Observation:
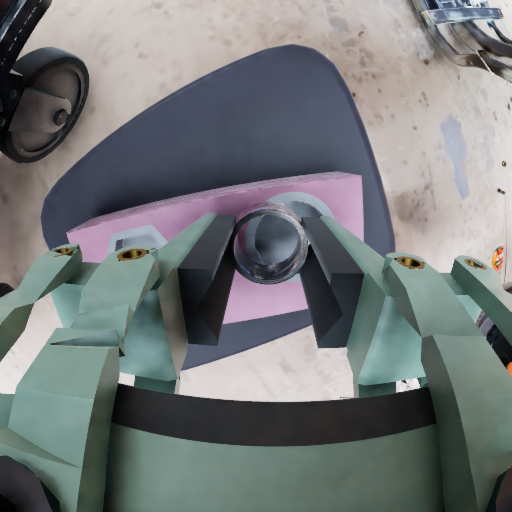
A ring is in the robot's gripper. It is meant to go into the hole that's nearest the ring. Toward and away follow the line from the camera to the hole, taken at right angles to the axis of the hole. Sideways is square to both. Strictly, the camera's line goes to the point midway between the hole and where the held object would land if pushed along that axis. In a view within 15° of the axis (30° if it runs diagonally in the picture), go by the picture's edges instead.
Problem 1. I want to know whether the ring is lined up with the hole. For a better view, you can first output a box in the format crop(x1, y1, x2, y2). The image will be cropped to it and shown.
crop(150, 120, 400, 370)
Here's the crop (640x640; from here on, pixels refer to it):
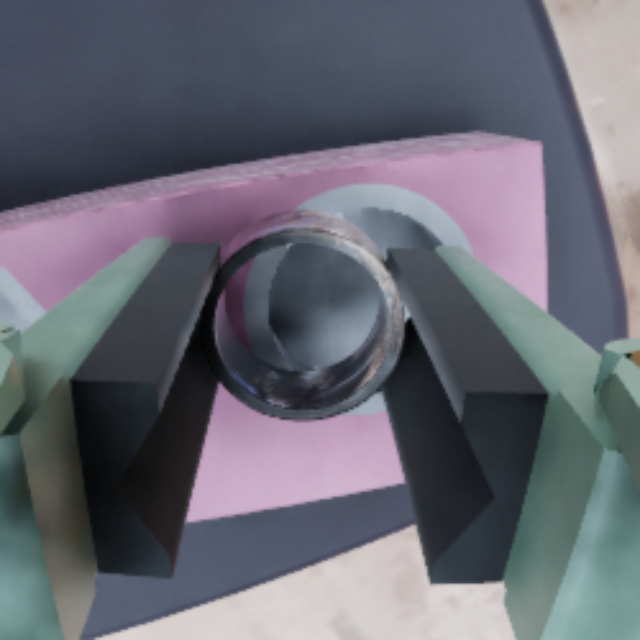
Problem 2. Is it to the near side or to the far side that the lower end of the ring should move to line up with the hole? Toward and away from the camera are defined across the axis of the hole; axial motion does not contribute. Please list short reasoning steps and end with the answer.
Leading end at (302, 299), hole at (366, 305)
Gap along the axis ≈ 3.8 mm
Pushed straight in, it lands at (299, 293)
Its miss has a component of 46.2 px to the near side
Scale that way ≈ 5.57 px/mm
Offset = 46.2 / 5.57 = 8.3 mm
=> far side
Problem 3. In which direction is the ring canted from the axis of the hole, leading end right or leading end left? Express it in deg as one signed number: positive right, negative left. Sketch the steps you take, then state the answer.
Leading end at (302, 299)
10 mm back along its center line: (302, 320)
If it were straight, that would be at (311, 319)
The difference has a component of 7.7 px left
At about 6.79 px/mm, that's 7.7 / 6.79 = 1.1 mm
Its rear end leans asin(1.1 / 10) = 6° that way, so its leading end points right
=> 6
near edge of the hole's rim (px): (317, 223)
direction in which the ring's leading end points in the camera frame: [0.04, -0.37, 0.93]
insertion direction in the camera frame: [-0.09, -0.36, 0.93]
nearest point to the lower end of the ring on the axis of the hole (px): (371, 312)
